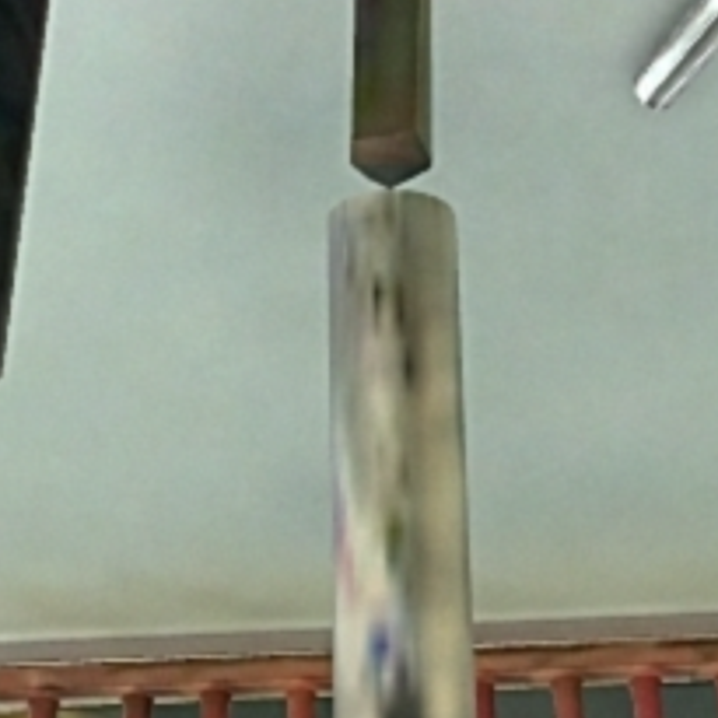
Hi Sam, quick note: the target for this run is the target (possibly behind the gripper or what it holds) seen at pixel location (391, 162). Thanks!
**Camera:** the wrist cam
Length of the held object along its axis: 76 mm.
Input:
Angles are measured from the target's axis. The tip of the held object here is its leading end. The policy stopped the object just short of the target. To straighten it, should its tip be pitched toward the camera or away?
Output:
Its tip should be pitched away from the camera.
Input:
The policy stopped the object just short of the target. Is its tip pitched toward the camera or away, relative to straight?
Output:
Its tip is pitched toward the camera.
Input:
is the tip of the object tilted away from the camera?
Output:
no
